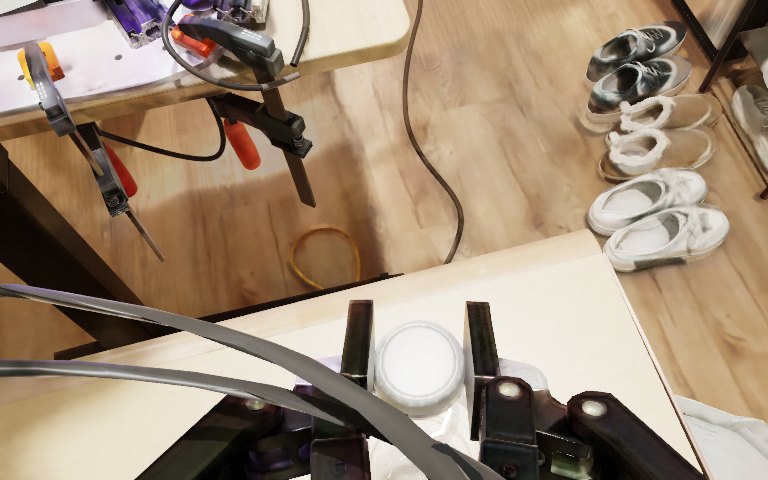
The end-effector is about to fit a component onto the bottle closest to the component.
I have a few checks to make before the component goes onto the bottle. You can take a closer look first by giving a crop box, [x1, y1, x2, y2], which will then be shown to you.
[290, 240, 530, 480]
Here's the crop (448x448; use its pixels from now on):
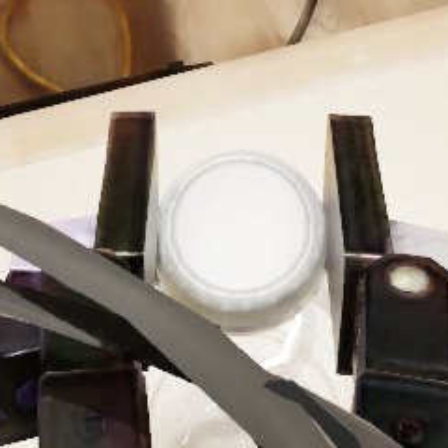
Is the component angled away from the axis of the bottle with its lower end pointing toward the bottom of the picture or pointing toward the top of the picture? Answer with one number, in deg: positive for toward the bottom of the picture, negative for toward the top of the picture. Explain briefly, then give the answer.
Lower end at (239, 245)
10 mm back along its center line: (239, 228)
If it were straight, that would be at (238, 227)
The difference has a component of 1.5 px toward the bottom of the picture
At about 6.18 px/mm, that's 1.5 / 6.18 = 0.2 mm
Its tail end leans asin(0.2 / 10) = 1° that way, so its lower end points toward the top of the picture
So: -1
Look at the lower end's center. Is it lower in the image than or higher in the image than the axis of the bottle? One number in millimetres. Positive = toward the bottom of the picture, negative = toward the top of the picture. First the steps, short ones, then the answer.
Lower end at (239, 245), bottle at (242, 316)
Gap along the axis ≈ 64.2 mm
Pushed straight on, it lands at (240, 335)
Its miss has a component of 19.0 px toward the bottom of the picture
Scale that way ≈ 4.79 px/mm
Offset = 19.0 / 4.79 = 4.0 mm
So: 4.0
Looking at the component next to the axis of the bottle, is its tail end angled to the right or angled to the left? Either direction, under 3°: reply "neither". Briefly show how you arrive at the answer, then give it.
Lower end at (239, 245)
10 mm back along its center line: (239, 228)
If it were straight, that would be at (238, 227)
The difference has a component of 1.0 px to the right
At about 6.38 px/mm, that's 1.0 / 6.38 = 0.2 mm
Its tail end leans asin(0.2 / 10) = 1° that way, so its lower end points to the left
So: neither
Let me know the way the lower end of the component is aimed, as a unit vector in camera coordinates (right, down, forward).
[0.03, 0.45, 0.89]
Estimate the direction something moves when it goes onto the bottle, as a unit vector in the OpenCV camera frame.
[0.05, 0.47, 0.88]
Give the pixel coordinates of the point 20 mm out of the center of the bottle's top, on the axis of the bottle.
(242, 291)
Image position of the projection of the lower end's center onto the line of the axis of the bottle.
(242, 222)
